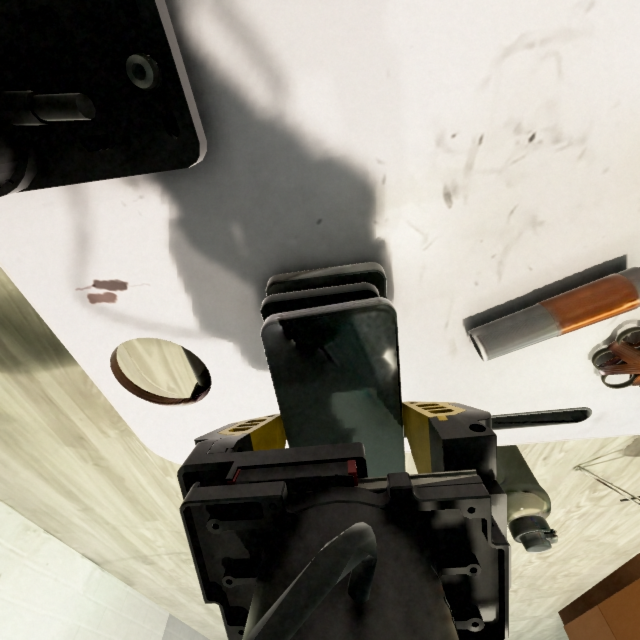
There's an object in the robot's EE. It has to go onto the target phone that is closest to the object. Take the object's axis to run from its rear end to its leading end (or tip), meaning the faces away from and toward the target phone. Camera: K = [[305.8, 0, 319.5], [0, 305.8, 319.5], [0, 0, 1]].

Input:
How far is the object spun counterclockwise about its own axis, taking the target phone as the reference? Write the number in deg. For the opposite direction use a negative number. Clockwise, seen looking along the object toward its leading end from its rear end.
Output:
-1
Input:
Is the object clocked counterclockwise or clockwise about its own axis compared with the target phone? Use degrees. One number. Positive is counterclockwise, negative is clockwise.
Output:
-1
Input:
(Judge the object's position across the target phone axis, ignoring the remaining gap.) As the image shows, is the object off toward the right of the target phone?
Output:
Yes
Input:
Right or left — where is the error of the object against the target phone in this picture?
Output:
Right
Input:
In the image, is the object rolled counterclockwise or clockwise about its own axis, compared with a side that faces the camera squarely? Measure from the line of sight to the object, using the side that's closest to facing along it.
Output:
counterclockwise
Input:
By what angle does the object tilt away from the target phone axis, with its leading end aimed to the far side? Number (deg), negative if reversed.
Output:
12
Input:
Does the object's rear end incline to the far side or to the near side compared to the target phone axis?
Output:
near side
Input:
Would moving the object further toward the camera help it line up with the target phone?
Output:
No
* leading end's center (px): x=342, y=413
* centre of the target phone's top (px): x=335, y=387
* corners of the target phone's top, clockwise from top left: x=256, y=305, x=379, y=287, x=389, y=443, x=306, y=451
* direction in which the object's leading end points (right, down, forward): [0.01, -0.40, 0.92]
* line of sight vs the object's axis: 40°
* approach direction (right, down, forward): [0.00, -0.58, 0.81]
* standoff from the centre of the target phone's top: 27 mm
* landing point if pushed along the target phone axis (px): x=339, y=382
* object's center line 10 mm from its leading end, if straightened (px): x=342, y=426
